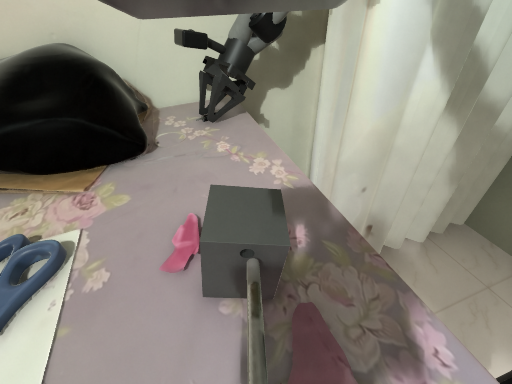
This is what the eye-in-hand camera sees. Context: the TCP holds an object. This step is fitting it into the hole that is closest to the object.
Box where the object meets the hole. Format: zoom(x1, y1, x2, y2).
zoom(190, 220, 290, 320)
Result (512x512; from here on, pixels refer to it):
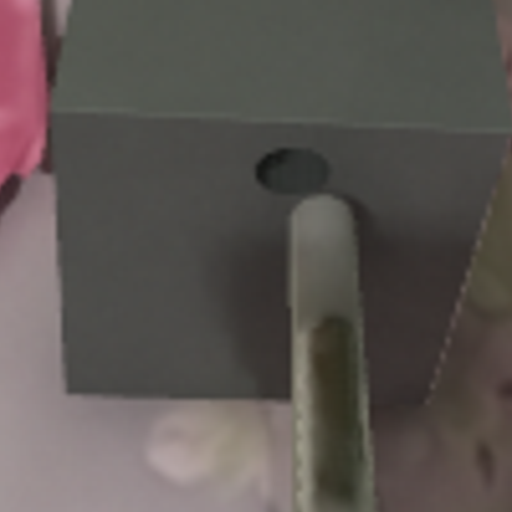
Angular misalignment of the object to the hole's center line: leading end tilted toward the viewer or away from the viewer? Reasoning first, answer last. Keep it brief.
If it were straight, the object would be seen about 55° from end-on
It's seen about 42° from end-on
Its rear end leans 55 - 42 = 13° toward the viewer, so its leading end points away from the viewer
=> Away
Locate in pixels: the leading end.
[322, 219]
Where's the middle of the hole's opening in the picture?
[292, 172]
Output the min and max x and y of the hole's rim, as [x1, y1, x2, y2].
[254, 148, 330, 194]
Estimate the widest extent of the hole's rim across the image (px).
76
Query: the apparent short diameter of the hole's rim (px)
47
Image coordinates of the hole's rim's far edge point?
[293, 195]
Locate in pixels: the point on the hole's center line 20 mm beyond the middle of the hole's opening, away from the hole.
[292, 315]
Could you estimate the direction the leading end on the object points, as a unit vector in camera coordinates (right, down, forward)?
[-0.04, -0.43, 0.90]
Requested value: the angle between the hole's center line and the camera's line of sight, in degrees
53
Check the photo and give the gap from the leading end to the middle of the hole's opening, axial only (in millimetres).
5.1
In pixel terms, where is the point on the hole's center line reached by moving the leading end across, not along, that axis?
[292, 206]
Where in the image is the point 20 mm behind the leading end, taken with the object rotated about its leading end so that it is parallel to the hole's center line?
[325, 370]
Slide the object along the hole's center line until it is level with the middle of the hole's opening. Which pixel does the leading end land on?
[321, 185]
